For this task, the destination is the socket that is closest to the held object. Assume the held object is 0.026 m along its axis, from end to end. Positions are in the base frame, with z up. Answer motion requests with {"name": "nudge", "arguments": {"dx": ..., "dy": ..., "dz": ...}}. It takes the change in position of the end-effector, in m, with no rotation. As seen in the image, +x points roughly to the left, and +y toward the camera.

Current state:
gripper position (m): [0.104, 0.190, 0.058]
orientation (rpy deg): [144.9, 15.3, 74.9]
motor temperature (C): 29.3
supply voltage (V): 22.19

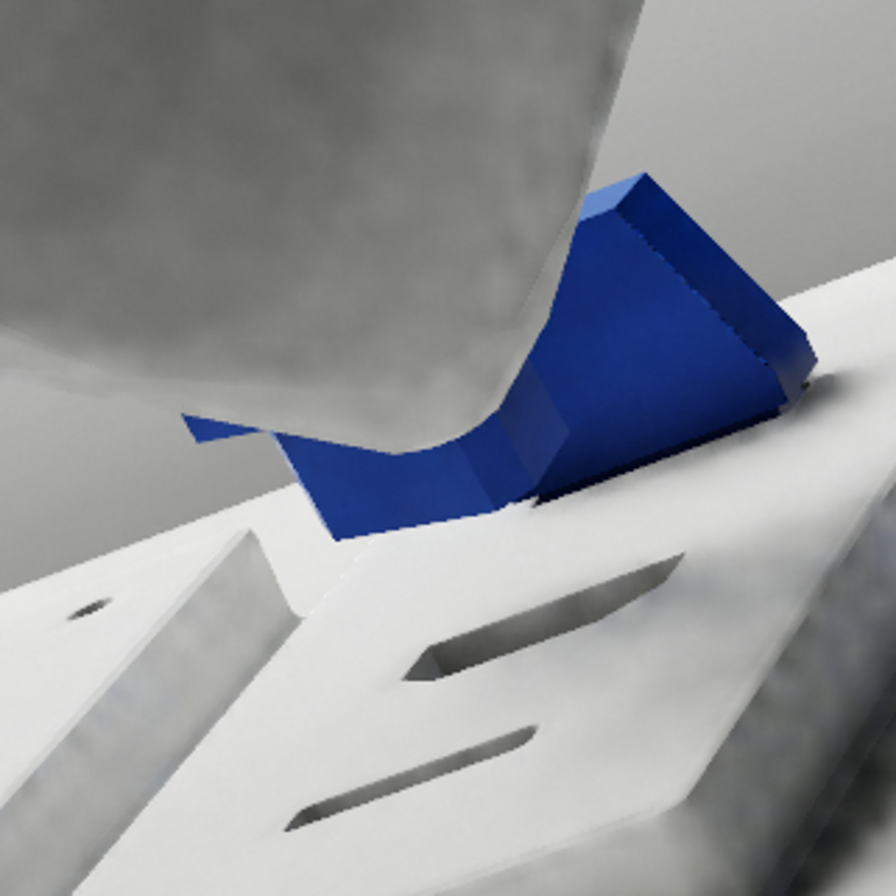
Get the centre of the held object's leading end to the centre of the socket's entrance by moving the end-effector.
{"name": "nudge", "arguments": {"dx": -0.003, "dy": 0.007, "dz": -0.009}}

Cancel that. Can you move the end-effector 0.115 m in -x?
{"name": "nudge", "arguments": {"dx": -0.115, "dy": 0.000, "dz": 0.000}}
